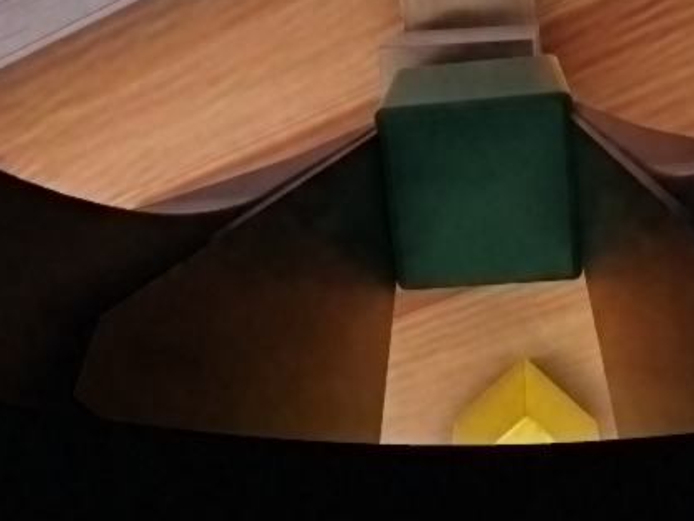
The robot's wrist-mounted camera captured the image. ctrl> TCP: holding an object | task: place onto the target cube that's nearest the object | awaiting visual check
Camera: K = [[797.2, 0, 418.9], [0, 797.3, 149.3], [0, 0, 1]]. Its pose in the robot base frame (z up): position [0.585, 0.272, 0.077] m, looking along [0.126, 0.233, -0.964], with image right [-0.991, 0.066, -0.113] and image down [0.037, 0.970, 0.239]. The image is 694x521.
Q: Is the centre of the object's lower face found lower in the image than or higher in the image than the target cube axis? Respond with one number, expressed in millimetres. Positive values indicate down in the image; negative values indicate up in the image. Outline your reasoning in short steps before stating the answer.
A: Leading end at (482, 139), target cube at (458, 123)
Gap along the axis ≈ 3.9 mm
Pushed straight on, it lands at (483, 134)
Its miss has a component of 10.6 px down in the image
Scale that way ≈ 5.29 px/mm
Offset = 10.6 / 5.29 = 2.0 mm
Answer: +2.0
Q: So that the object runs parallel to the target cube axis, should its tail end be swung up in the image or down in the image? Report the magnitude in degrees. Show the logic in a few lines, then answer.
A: Leading end at (482, 139)
20 mm back along its center line: (481, 179)
If it were straight, that would be at (477, 168)
The difference has a component of 10.6 px down in the image
At about 6.17 px/mm, that's 10.6 / 6.17 = 1.7 mm
Its tail end leans asin(1.7 / 20) = 5° that way, so its leading end points up in the image
Answer: 5° up
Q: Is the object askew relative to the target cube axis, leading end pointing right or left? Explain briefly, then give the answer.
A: Leading end at (482, 139)
20 mm back along its center line: (481, 179)
If it were straight, that would be at (477, 168)
The difference has a component of 3.7 px right
At about 6.42 px/mm, that's 3.7 / 6.42 = 0.6 mm
Its tail end leans asin(0.6 / 20) = 2° that way, so its leading end points left
Answer: Left
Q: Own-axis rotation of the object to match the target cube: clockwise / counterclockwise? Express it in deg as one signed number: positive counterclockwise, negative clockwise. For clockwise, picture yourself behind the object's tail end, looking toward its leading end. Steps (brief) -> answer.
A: Across its leading end, its midline runs from (404, 146) to (562, 132)
Matched to the target cube, that would run from (404, 143) to (562, 136)
So it's rolled about 2° counterclockwise
Answer: -2
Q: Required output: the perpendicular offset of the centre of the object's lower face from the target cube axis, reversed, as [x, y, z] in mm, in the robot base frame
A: [4.5, -2.3, 0.0]
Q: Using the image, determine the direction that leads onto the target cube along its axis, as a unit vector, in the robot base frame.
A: [0.00, 0.00, -1.00]
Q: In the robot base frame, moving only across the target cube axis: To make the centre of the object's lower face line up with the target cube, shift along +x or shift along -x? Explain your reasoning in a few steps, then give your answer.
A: Move right ≈ -4.6 mm, along [-1.00, 0.07, 0.00]
Move down in the image ≈ -2.0 mm, along [0.07, 1.00, 0.00]
x: -4.6 × -1.0 + -2.0 × 0.07 = 4.5 mm
Answer: +x
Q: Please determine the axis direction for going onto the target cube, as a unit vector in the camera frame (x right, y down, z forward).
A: [0.11, -0.24, 0.96]
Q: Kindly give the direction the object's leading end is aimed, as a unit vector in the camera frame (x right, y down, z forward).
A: [0.08, -0.32, 0.94]
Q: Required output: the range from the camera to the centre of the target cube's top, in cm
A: 14.8 cm
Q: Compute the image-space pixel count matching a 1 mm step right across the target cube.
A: 5.4
